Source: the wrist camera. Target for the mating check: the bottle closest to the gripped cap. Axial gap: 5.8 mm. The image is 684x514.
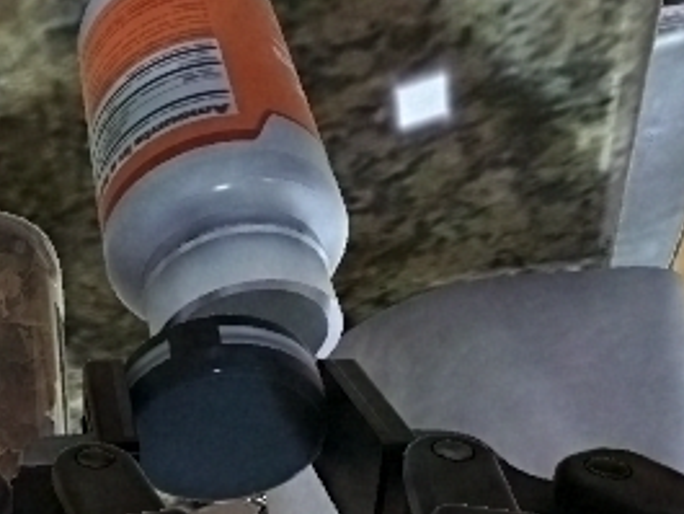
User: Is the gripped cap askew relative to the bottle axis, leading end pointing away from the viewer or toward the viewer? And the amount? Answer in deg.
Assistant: 10° away
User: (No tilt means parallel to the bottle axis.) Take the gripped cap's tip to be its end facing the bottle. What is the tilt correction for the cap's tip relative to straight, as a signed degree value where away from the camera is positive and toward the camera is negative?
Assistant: -10°
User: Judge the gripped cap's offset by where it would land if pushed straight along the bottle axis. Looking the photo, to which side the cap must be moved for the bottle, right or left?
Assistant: Right
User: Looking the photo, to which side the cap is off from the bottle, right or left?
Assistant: Left
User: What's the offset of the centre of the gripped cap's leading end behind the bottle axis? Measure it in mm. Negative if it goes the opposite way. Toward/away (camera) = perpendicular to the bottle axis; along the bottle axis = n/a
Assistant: +4
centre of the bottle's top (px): (247, 342)
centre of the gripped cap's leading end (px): (214, 387)
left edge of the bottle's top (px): (154, 362)
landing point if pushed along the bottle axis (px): (209, 363)
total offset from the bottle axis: 9 mm
